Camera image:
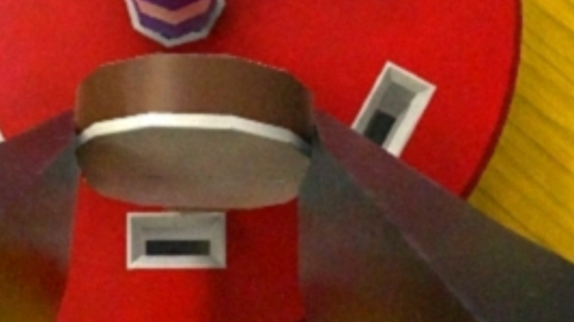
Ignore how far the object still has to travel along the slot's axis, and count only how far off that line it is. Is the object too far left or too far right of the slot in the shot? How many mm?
Right, 3.0 mm

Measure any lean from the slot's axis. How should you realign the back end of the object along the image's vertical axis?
Tilt it down

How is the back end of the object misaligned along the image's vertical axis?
Tilted up

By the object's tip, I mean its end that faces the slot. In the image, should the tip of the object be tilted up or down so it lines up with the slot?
up

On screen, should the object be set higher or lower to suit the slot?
lower

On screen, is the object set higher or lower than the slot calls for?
higher
